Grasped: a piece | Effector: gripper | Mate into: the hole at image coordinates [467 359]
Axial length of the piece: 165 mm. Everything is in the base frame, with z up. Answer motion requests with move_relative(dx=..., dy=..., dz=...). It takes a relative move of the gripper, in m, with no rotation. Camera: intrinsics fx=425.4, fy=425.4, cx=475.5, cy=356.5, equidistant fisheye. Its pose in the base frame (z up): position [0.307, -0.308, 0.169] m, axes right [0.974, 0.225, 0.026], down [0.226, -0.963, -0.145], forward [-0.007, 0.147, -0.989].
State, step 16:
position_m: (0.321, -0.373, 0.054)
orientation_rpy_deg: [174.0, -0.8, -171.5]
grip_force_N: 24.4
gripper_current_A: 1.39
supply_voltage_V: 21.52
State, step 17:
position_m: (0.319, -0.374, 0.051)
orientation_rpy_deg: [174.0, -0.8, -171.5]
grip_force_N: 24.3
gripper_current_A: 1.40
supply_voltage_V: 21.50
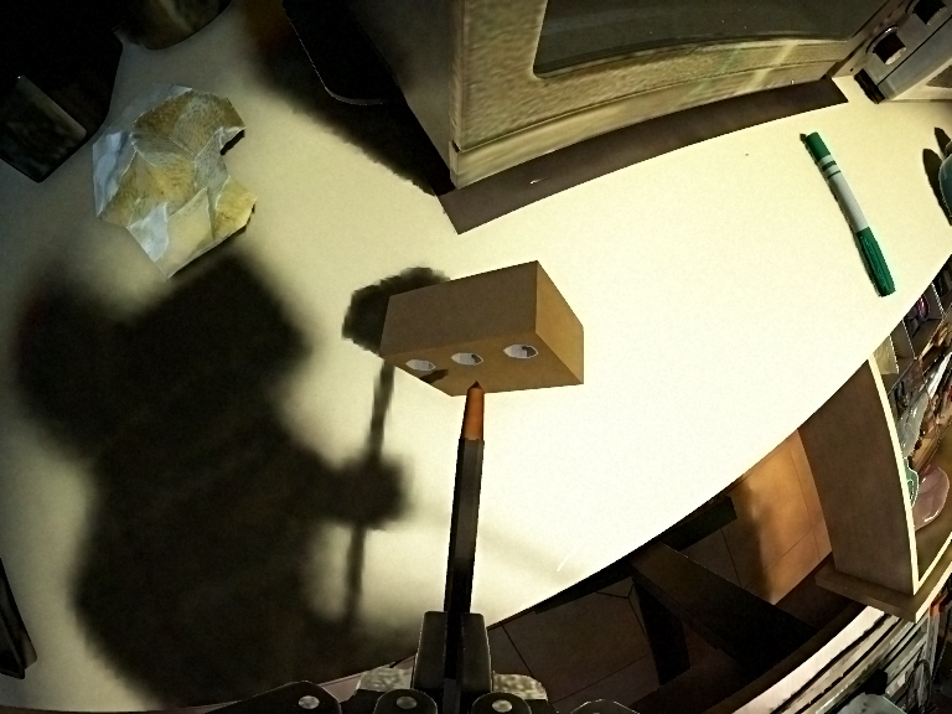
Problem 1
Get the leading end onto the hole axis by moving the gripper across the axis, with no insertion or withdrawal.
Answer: move_relative(dx=-0.003, dy=-0.002, dz=-0.006)

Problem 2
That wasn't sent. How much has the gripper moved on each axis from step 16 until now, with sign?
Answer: (-0.002, -0.001, -0.003)
